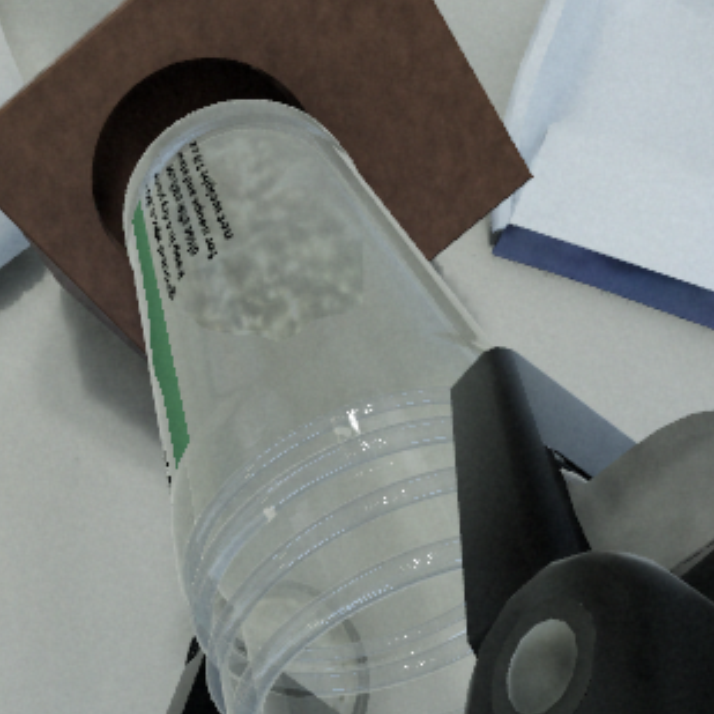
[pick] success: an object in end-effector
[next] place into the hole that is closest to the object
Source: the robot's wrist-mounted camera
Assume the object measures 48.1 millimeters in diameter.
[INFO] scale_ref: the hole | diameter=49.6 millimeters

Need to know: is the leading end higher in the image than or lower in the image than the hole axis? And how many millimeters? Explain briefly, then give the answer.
Leading end at (239, 209), hole at (211, 181)
Gap along the axis ≈ 6.3 mm
Pushed straight in, it lands at (233, 202)
Its miss has a component of 22.8 px down in the image
Scale that way ≈ 4.62 px/mm
Offset = 22.8 / 4.62 = 4.9 mm
=> lower, 4.9 mm
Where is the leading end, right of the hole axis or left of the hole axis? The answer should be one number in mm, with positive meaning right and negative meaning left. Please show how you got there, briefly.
Leading end at (239, 209), hole at (211, 181)
Gap along the axis ≈ 6.3 mm
Pushed straight in, it lands at (233, 202)
Its miss has a component of 21.6 px right
Scale that way ≈ 4.6 px/mm
Offset = 21.6 / 4.6 = 4.7 mm
=> 4.7
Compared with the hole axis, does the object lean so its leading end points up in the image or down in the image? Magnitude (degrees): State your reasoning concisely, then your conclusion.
Leading end at (239, 209)
50 mm back along its center line: (306, 361)
If it were straight, that would be at (317, 291)
The difference has a component of 73.4 px down in the image
At about 6.17 px/mm, that's 73.4 / 6.17 = 11.9 mm
Its tail end leans asin(11.9 / 50) = 14° that way, so its leading end points up in the image
=> up, 14 degrees
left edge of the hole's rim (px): (91, 187)
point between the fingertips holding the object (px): (398, 562)
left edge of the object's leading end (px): (123, 215)
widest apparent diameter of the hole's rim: 236 px
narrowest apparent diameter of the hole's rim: 228 px
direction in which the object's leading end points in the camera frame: [-0.21, -0.57, 0.80]
